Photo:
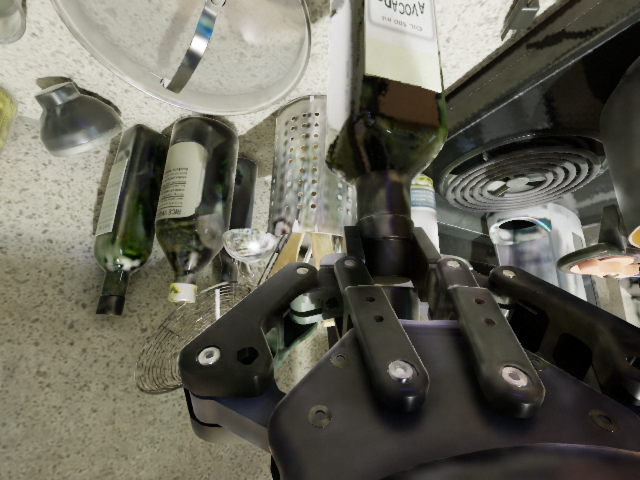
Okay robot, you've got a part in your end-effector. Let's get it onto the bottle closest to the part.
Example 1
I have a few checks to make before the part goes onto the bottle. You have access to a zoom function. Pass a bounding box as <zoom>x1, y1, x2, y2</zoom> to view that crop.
<zoom>350, 240, 450, 340</zoom>
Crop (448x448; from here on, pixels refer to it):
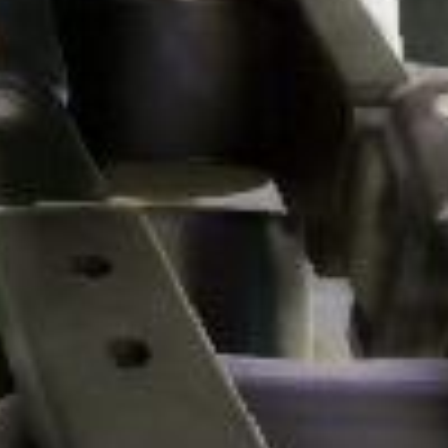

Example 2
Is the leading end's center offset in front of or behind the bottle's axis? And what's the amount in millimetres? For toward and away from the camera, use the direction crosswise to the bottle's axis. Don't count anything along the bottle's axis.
Unclear from this view: somewhere between 11.0 mm in front and 1.0 mm behind. A closer look or another angle would help.

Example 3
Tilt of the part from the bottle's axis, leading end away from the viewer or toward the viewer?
toward

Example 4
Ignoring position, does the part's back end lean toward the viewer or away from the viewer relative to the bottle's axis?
away
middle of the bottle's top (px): (160, 182)
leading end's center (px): (159, 217)
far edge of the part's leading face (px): (160, 228)
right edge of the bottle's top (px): (277, 181)
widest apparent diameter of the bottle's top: 226 px
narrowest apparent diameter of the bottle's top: 41 px
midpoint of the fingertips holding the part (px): (136, 11)
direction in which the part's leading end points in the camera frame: [0.02, -0.97, 0.23]
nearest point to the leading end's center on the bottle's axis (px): (161, 224)
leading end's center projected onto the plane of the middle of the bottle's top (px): (158, 174)
